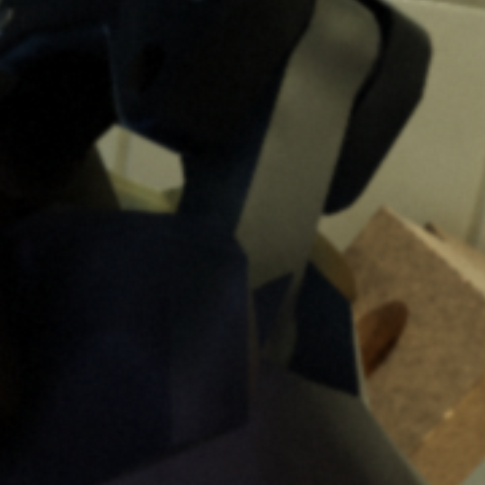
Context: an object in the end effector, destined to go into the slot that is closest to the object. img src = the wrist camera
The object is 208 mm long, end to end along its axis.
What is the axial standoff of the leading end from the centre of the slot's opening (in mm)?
5 mm
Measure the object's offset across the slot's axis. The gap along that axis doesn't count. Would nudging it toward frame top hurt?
Yes
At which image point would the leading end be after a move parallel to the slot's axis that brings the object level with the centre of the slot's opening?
(361, 319)
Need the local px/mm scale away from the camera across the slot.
3.4
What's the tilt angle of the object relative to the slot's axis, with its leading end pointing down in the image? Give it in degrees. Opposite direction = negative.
3
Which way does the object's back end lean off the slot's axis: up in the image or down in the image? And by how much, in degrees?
up, 3°
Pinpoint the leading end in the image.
(349, 315)
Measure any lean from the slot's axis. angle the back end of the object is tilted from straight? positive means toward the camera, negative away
-20°
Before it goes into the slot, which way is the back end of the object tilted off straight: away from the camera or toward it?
The back end is tilted 20° away from the camera.
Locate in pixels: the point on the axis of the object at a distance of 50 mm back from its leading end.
(175, 229)
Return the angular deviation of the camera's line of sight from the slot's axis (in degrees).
34°
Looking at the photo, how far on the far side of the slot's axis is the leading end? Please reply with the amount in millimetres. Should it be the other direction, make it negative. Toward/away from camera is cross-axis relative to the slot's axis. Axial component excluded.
3
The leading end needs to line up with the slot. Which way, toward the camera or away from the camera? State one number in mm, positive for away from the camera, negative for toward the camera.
-3
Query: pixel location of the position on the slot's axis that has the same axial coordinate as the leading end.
(345, 349)
